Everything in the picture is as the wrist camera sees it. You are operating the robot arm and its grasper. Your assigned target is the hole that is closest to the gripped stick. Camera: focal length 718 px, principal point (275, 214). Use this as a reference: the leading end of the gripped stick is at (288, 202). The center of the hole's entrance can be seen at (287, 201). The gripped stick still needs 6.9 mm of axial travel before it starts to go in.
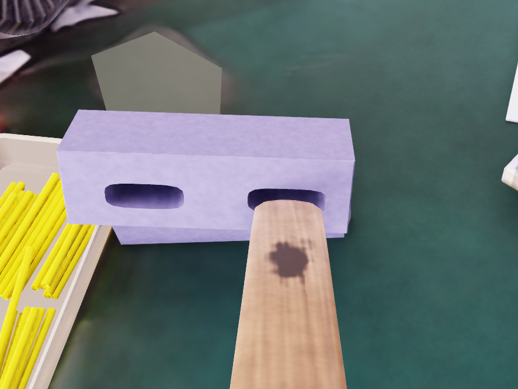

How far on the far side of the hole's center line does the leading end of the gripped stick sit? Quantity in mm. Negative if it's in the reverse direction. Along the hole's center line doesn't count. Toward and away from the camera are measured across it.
-4.2
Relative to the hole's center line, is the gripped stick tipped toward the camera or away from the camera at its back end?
toward
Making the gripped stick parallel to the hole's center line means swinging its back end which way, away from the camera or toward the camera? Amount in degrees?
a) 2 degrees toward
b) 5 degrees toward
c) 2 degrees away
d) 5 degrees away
d
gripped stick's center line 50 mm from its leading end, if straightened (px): (288, 301)
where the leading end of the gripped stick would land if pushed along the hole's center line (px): (288, 191)
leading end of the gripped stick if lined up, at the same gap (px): (287, 212)
